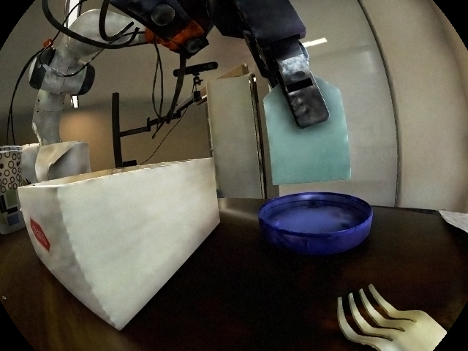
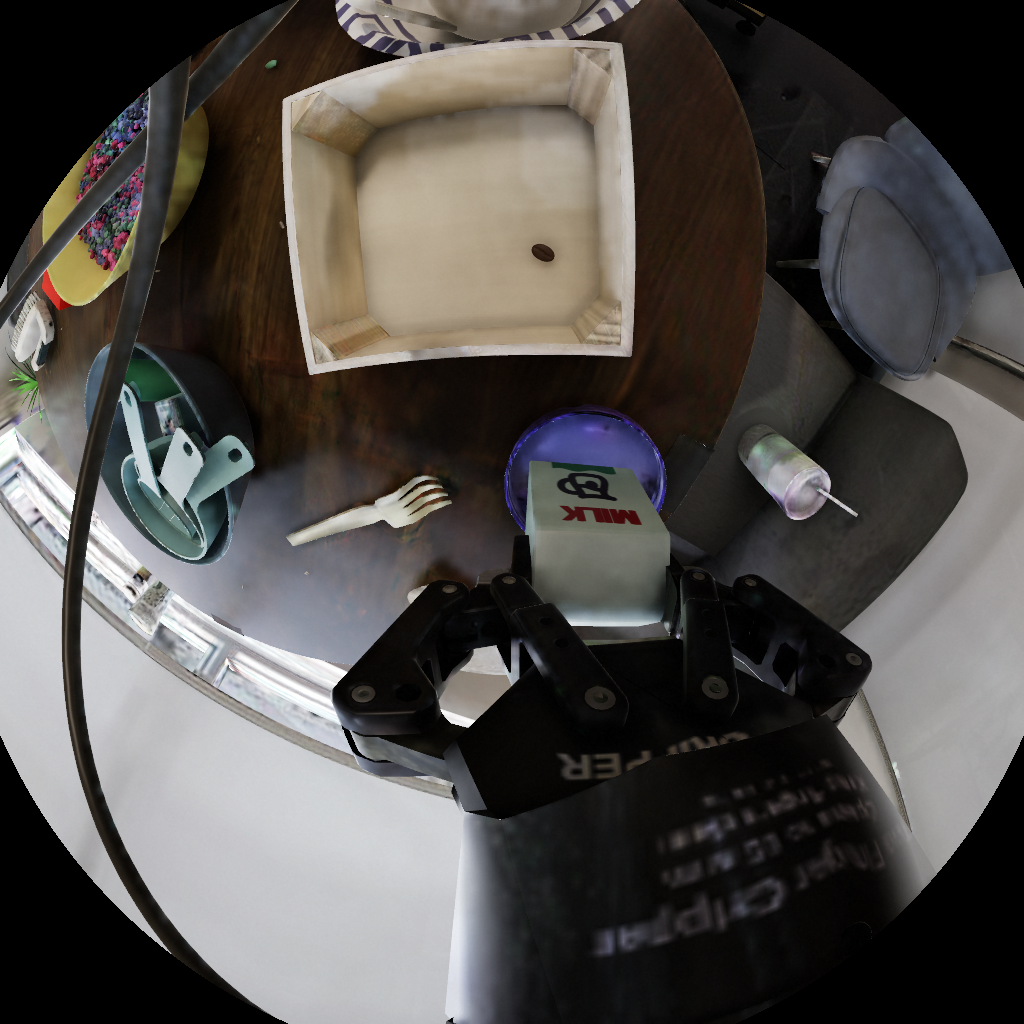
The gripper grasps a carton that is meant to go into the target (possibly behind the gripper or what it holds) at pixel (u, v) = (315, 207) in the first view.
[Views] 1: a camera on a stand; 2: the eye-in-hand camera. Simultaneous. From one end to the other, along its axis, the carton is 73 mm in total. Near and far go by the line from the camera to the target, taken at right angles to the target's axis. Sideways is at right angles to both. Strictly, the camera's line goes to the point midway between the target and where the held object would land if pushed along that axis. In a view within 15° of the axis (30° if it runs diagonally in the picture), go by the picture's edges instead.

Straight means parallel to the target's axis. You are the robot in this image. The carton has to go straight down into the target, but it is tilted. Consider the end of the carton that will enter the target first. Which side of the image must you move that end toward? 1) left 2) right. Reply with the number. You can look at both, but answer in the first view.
1
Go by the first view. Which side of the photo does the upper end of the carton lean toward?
The left.
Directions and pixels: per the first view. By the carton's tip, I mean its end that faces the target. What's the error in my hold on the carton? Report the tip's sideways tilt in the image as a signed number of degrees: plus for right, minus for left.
2°
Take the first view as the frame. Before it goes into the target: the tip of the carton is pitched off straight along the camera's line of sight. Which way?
Toward the lens
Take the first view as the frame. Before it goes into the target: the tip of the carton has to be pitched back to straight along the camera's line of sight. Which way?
Away from the lens
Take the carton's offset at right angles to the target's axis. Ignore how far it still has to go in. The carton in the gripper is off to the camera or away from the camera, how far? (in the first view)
To the camera, 8 mm.
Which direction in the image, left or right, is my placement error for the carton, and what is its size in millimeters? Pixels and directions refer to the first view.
Left, 4 mm
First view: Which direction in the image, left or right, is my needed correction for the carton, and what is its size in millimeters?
Right, 4 mm
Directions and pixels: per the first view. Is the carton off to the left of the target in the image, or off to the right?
It's off to the left.
